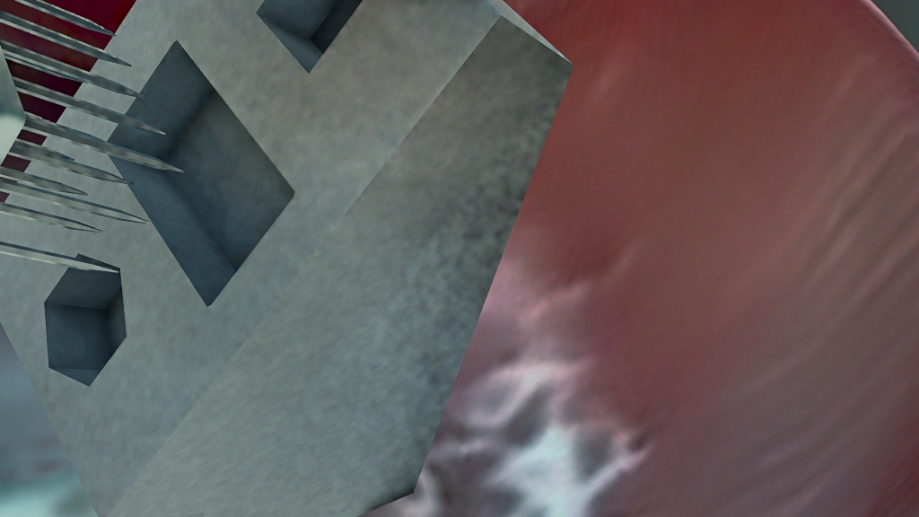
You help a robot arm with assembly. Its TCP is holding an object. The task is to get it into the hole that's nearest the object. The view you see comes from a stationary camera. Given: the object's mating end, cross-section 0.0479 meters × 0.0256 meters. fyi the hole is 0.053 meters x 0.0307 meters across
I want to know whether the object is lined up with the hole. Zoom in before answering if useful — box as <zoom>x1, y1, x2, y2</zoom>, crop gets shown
<zoom>0, 0, 450, 450</zoom>
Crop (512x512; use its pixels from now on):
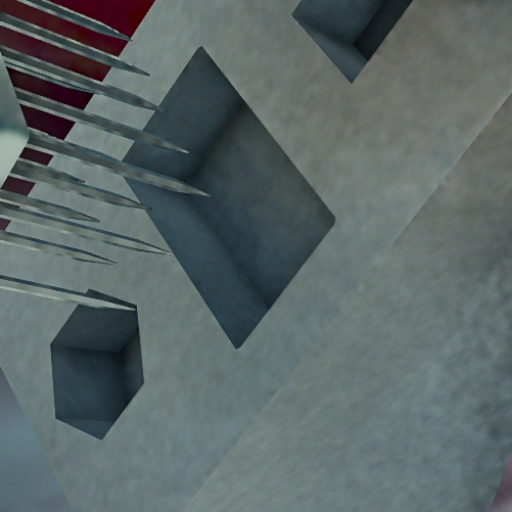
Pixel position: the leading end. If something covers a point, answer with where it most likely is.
[133, 168]
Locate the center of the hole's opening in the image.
[218, 191]
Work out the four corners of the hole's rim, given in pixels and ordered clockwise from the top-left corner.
[200, 44], [337, 219], [237, 351], [117, 167]
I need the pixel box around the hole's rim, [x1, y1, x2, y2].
[117, 44, 337, 351]
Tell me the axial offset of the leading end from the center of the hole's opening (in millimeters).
19
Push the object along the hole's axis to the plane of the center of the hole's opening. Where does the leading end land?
[218, 192]
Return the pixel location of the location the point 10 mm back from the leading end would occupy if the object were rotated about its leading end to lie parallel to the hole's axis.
[81, 153]
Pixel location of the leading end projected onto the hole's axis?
[132, 167]
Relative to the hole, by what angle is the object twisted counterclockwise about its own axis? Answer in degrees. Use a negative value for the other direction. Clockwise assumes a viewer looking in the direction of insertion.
-1
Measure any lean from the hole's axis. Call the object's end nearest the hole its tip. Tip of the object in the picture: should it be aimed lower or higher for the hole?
higher
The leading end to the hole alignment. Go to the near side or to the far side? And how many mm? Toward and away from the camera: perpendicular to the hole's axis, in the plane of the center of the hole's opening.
0 mm
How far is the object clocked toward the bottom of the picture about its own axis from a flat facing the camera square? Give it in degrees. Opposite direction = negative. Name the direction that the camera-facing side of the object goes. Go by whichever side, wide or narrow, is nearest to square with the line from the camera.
29
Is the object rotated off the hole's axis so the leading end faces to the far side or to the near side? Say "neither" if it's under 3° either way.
Near side
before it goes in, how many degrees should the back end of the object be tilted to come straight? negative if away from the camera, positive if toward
+9°
